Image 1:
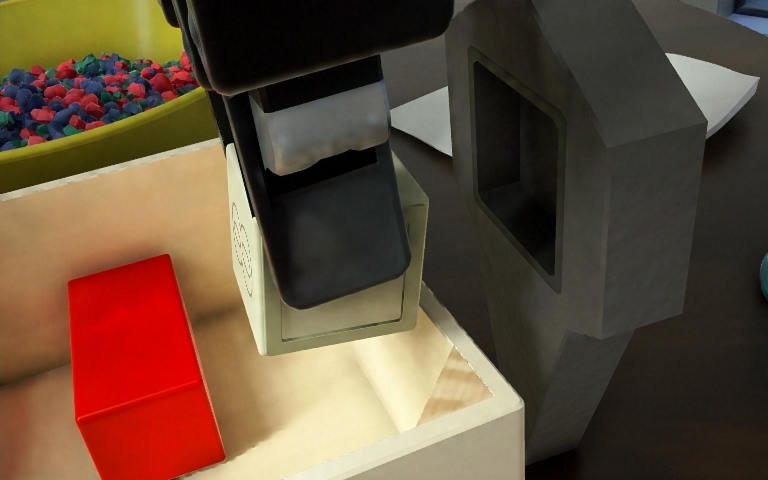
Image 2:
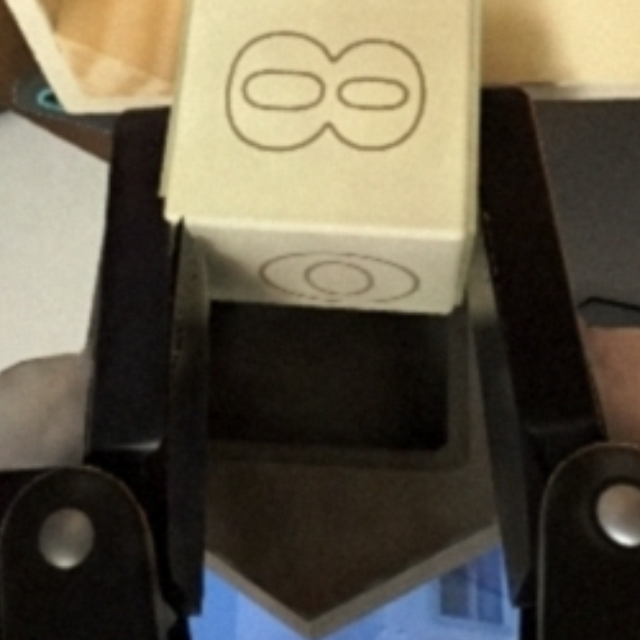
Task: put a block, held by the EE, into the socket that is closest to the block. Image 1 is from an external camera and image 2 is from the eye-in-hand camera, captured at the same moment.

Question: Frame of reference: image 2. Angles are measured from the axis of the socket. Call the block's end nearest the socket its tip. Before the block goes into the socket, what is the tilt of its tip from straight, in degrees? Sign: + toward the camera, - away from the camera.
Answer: -9°
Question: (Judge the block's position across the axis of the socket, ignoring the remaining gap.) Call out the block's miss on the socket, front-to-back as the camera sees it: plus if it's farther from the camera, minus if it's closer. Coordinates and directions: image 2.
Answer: +7.7 mm
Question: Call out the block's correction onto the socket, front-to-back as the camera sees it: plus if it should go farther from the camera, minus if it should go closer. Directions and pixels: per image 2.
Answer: -7.7 mm
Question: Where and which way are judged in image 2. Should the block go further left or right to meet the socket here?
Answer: left
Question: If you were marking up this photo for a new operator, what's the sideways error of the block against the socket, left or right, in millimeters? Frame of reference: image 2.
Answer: Right, 2.8 mm
